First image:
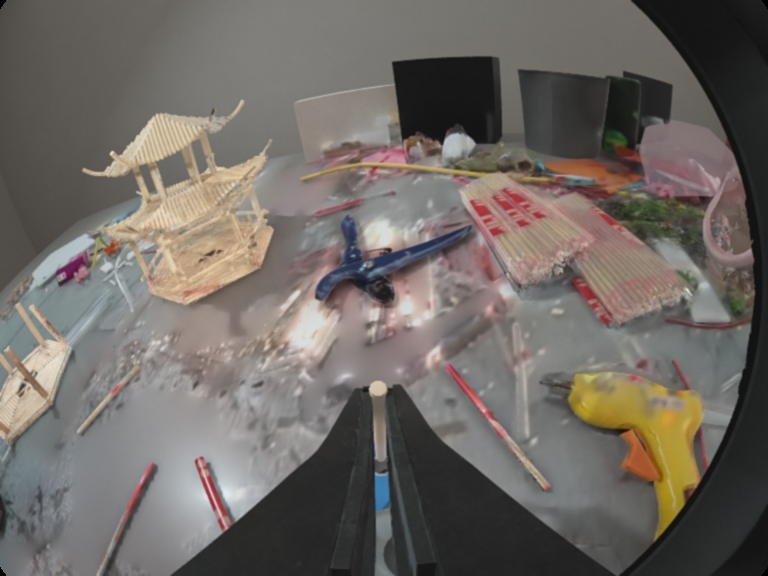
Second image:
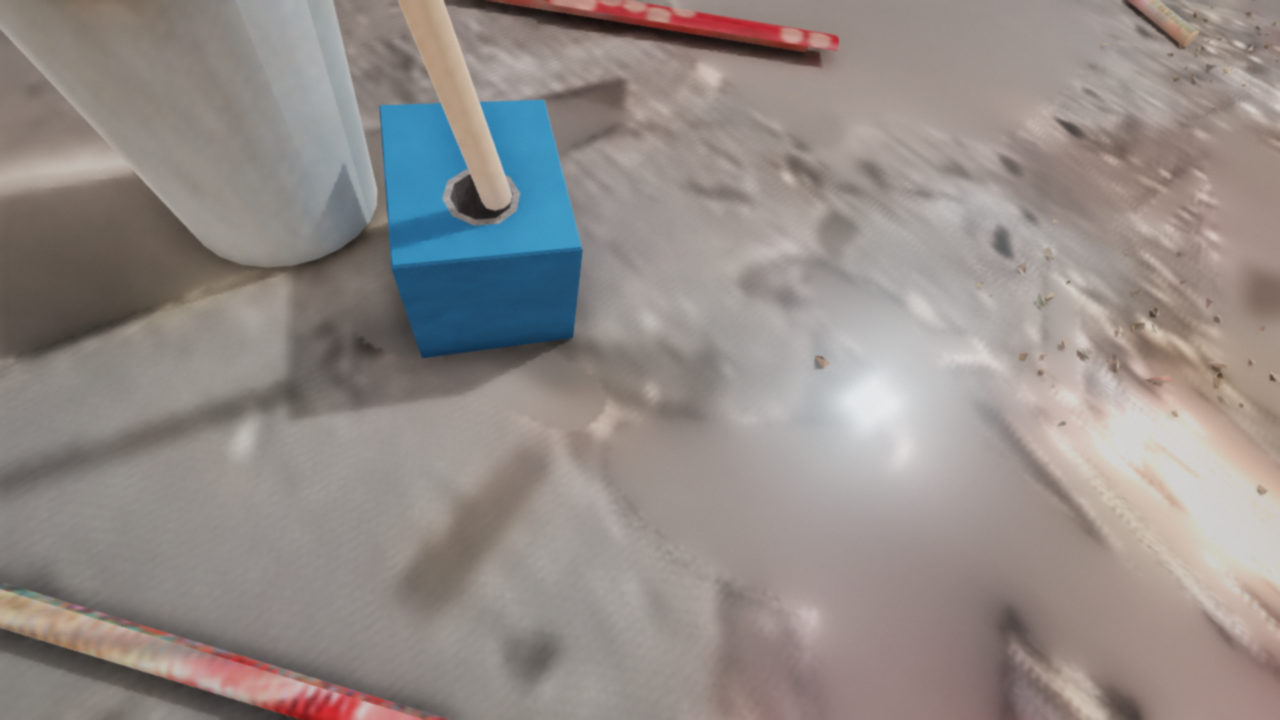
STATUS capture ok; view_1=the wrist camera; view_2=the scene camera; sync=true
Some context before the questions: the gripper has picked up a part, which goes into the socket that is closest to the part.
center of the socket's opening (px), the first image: (381, 465)
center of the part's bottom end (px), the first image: (381, 457)
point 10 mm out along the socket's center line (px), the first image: (378, 458)
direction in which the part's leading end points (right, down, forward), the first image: [0.00, 0.67, 0.75]
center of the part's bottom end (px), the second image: (497, 200)
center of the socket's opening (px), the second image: (481, 195)
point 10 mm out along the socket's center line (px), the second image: (476, 148)
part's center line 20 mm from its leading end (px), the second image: (455, 89)
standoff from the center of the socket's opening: 2 mm
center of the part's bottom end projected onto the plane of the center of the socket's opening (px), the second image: (498, 208)
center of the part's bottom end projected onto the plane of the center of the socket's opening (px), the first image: (381, 458)

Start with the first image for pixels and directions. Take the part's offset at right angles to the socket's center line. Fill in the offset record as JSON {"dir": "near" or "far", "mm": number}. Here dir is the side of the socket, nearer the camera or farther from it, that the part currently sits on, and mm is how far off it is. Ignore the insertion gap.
{"dir": "far", "mm": 4}

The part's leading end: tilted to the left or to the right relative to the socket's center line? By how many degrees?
left, 3.5 degrees

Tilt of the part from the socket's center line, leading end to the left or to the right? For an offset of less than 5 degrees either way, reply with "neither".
neither

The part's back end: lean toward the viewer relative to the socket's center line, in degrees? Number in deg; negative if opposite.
12.7

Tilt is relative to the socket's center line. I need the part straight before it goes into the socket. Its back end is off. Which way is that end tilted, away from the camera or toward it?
Toward the camera.
